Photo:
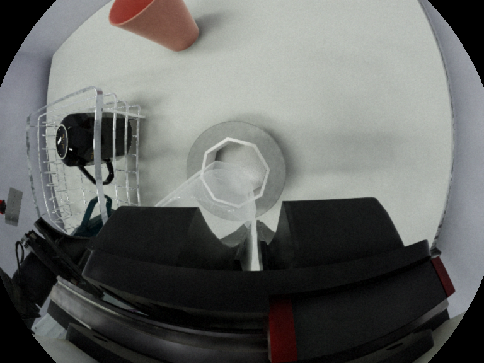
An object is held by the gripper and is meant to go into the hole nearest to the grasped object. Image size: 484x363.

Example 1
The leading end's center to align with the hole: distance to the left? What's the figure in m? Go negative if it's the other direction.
-0.0085

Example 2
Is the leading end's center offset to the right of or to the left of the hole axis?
Left

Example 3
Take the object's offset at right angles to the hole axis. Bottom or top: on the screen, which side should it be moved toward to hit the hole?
top

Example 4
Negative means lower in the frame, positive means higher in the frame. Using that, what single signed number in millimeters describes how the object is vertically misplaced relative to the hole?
-13.7 mm

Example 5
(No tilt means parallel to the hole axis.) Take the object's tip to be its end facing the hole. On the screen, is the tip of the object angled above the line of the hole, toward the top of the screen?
Yes

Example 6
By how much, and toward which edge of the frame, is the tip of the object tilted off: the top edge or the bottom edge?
12° toward the top edge
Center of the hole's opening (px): [233, 173]
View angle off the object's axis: 31°
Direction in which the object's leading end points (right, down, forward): [0.10, -0.44, 0.89]
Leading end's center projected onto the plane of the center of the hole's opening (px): [226, 184]
